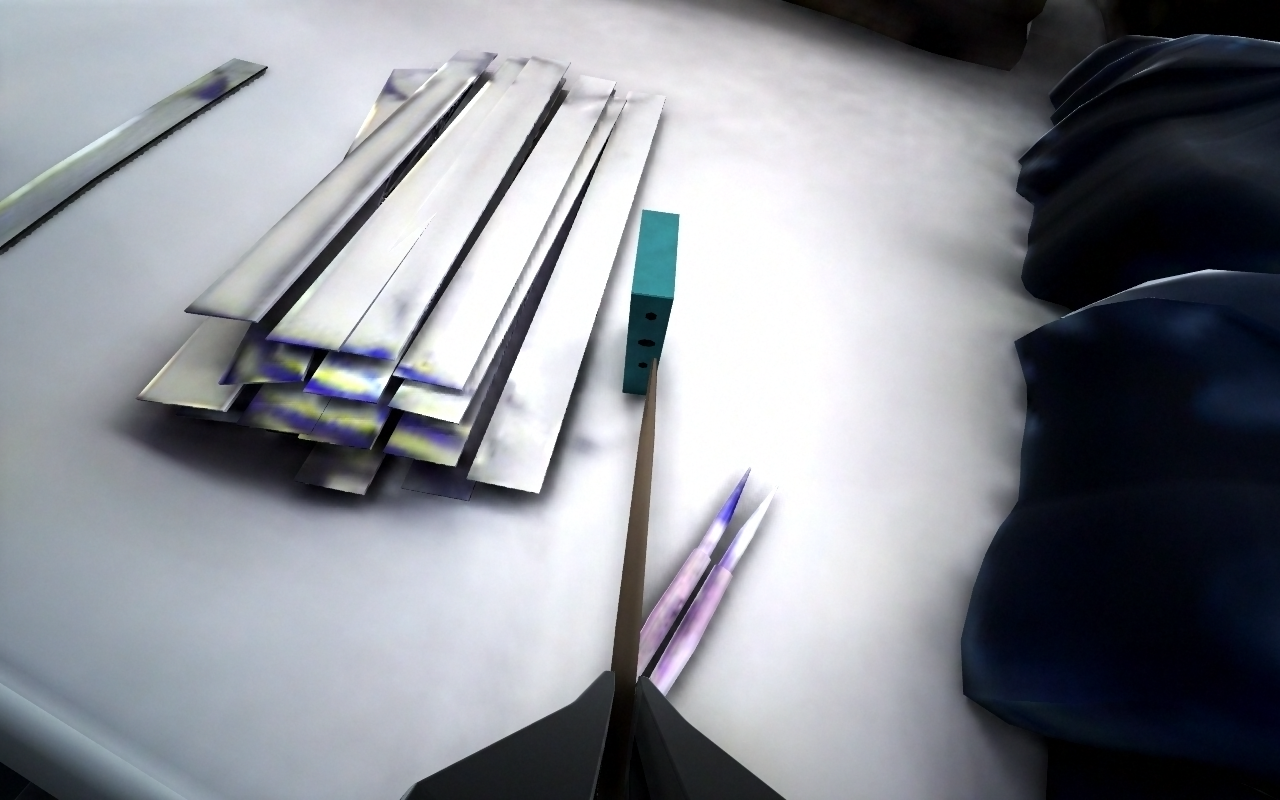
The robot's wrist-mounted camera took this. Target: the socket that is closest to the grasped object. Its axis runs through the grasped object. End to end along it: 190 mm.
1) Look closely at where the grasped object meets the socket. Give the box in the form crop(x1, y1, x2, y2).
crop(620, 330, 730, 440)
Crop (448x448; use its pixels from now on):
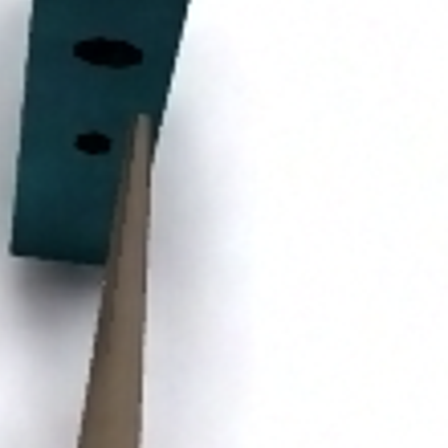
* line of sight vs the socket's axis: 53.3°
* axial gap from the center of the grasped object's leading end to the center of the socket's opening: 5.5 mm
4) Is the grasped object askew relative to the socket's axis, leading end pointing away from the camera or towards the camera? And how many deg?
0.3° towards
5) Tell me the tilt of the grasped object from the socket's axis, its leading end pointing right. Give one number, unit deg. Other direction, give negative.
0.5
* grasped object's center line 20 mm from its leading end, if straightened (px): [125, 298]
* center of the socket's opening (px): [108, 53]
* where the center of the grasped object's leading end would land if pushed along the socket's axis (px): [144, 77]
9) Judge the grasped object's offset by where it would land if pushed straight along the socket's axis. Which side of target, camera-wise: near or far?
Far.
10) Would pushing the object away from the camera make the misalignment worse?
Yes
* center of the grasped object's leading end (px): [141, 121]
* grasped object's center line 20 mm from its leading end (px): [123, 298]
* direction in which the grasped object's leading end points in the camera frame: [0.10, -0.88, 0.47]
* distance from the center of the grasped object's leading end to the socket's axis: 5.2 mm
